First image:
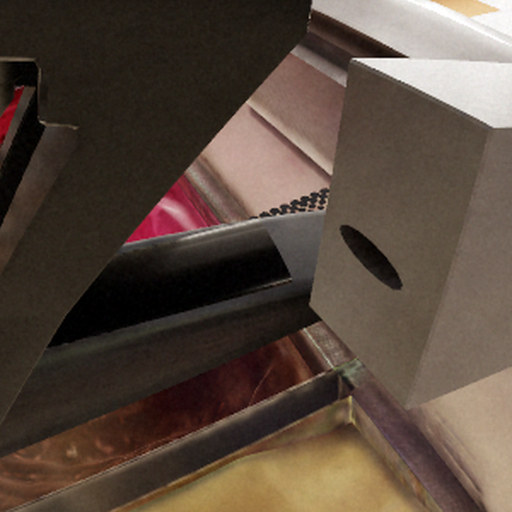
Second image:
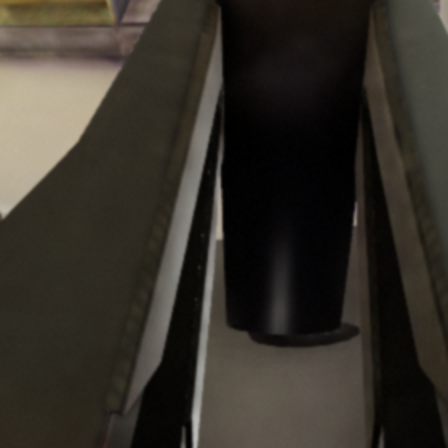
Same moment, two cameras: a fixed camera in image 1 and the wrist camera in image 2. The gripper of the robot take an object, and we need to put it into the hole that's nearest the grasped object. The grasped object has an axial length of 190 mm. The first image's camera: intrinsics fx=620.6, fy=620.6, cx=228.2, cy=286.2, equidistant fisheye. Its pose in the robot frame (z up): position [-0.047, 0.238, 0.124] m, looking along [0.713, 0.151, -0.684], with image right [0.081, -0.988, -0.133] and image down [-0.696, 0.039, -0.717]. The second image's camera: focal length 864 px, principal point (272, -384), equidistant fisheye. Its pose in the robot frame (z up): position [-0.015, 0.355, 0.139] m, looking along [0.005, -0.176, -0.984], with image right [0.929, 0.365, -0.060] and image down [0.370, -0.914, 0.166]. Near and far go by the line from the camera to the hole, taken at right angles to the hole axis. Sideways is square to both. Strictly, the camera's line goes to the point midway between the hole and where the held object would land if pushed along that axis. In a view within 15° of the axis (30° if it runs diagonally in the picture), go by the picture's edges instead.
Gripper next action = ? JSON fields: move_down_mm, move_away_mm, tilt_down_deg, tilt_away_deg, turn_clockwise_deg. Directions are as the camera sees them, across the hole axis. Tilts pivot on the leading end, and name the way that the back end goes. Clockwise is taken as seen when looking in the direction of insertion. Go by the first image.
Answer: {"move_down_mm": 4.2, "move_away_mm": 3.5, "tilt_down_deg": -3, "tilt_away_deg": -15, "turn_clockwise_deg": 0}
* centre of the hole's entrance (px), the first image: (369, 255)
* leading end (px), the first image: (273, 248)
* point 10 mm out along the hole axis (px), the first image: (322, 265)
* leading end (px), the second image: (283, 326)
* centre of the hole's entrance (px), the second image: (302, 333)
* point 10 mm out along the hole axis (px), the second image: (293, 315)
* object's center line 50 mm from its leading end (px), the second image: (292, 102)
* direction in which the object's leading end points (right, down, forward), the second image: [-0.01, 0.98, 0.21]
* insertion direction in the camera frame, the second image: [0.16, 0.90, 0.40]
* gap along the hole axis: 20.1 mm
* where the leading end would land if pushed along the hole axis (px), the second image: (302, 361)
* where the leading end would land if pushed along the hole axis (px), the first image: (376, 229)
